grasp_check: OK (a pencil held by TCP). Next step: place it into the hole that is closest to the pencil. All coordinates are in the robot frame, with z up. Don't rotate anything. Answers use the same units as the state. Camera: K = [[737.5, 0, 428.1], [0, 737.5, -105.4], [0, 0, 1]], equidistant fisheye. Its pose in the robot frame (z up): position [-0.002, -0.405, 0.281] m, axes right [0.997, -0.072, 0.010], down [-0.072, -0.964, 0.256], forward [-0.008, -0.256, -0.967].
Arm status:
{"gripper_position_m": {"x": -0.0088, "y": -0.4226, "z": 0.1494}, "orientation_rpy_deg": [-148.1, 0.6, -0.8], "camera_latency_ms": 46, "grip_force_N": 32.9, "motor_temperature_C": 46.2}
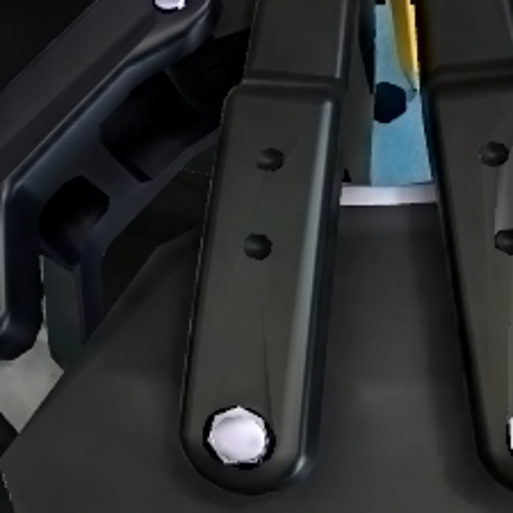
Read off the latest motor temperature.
46.2 C

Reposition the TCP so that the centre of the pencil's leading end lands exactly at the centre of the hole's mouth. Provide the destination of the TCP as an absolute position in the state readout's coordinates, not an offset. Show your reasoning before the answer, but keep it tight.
Now at {"x": -0.0088, "y": -0.4226, "z": 0.1494}
Move by {"x": -0.0083, "y": -0.0017, "z": 0.0018}
x: -0.0088 - 0.0083 = -0.0171
y: -0.4226 - 0.0017 = -0.4243
z: 0.1494 + 0.0018 = 0.1512
=> {"x": -0.0171, "y": -0.4243, "z": 0.1512}

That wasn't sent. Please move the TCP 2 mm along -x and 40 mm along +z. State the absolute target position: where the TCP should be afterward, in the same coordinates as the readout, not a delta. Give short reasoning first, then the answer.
Now at {"x": -0.0088, "y": -0.4226, "z": 0.1494}
Move by {"x": -0.0020, "y": 0.0000, "z": 0.0400}
x: -0.0088 - 0.0020 = -0.0108
y: -0.4226 + 0.0000 = -0.4226
z: 0.1494 + 0.0400 = 0.1894
=> {"x": -0.0108, "y": -0.4226, "z": 0.1894}
